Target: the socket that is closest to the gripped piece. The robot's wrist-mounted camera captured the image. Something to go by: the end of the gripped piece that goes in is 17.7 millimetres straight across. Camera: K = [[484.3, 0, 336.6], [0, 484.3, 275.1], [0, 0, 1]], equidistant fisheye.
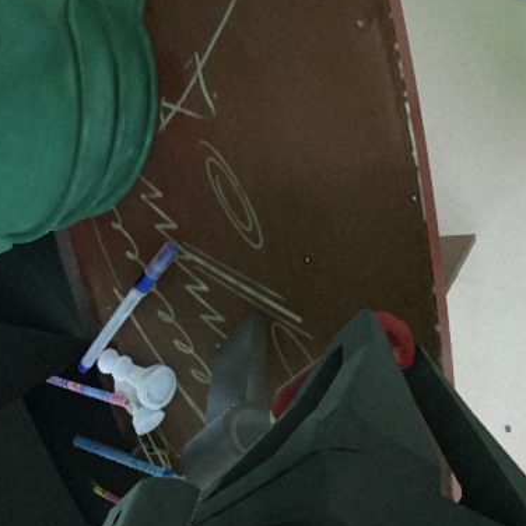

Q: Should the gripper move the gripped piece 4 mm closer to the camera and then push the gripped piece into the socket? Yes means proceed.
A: No. That move goes the wrong way. Tilt the gripped piece's tail end 3° farther from the camera, pivoting on its leading end. Move the gripped piece 4 mm farther from the camera. Then push it straight in.

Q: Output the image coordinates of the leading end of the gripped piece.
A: (278, 417)

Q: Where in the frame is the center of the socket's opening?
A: (256, 434)

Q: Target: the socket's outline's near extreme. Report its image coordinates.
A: (241, 444)

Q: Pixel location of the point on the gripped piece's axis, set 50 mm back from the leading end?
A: (363, 359)

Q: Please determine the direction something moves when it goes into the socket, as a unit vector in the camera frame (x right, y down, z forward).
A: [-0.62, 0.58, 0.53]

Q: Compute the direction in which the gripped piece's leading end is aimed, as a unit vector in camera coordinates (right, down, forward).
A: [-0.60, 0.55, 0.58]

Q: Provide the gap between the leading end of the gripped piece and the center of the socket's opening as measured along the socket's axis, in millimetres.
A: 22 mm

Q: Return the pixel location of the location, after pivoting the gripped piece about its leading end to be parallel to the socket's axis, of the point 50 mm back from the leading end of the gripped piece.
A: (365, 354)

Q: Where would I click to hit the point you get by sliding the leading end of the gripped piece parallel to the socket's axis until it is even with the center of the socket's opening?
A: (249, 437)

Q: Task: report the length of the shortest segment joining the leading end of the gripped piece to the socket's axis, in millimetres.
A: 4 mm

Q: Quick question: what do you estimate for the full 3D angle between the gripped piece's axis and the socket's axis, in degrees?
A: 3°
